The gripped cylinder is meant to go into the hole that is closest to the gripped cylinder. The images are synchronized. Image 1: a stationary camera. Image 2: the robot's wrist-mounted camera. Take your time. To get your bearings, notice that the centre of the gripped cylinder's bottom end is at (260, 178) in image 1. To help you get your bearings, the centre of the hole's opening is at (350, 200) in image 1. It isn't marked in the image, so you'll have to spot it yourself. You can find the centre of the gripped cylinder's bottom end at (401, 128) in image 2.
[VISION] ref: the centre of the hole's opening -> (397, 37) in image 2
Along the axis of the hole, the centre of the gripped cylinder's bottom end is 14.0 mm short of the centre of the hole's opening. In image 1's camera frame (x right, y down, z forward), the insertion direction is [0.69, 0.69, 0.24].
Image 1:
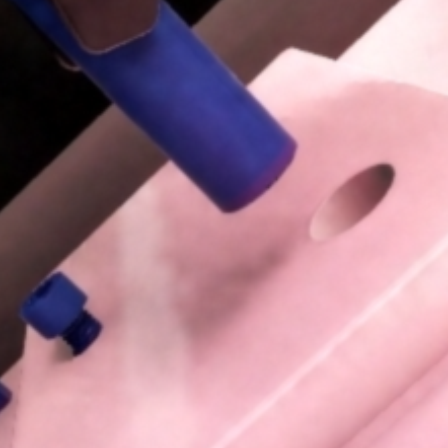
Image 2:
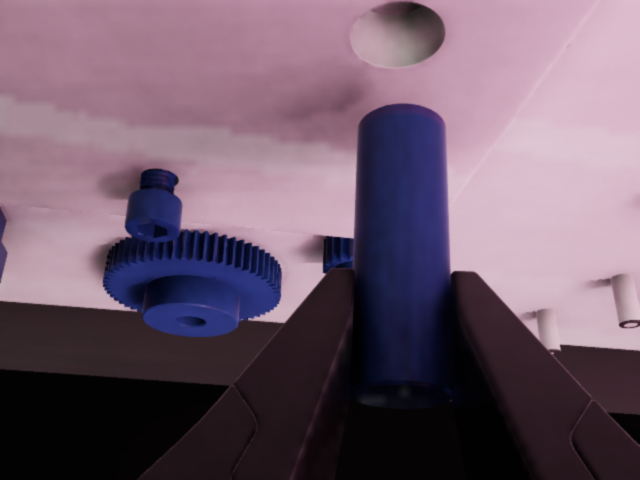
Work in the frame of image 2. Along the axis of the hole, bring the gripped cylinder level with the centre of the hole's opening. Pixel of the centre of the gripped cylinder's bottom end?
(398, 68)
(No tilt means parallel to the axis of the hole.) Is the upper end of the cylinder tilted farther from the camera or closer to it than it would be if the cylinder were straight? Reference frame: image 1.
farther
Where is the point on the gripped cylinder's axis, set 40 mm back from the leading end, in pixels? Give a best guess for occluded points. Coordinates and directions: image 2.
(402, 337)
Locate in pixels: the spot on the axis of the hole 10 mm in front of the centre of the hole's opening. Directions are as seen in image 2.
(399, 80)
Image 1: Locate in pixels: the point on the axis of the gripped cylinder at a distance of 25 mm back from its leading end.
(149, 63)
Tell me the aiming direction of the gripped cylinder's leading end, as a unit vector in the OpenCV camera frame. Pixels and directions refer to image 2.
[0.05, -0.90, 0.44]
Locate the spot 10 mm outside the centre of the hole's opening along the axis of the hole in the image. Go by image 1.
(311, 157)
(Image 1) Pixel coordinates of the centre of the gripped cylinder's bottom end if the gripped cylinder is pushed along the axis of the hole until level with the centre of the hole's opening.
(318, 239)
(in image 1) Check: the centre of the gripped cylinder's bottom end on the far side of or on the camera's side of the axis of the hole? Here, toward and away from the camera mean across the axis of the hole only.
Camera's side
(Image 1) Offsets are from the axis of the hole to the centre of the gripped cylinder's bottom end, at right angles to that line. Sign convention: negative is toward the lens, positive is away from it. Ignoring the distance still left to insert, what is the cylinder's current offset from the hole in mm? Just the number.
-2.9
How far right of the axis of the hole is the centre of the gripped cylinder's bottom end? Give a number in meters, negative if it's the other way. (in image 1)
-0.0080
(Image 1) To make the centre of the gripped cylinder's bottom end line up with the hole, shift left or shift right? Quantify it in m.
Right, 0.0080 m
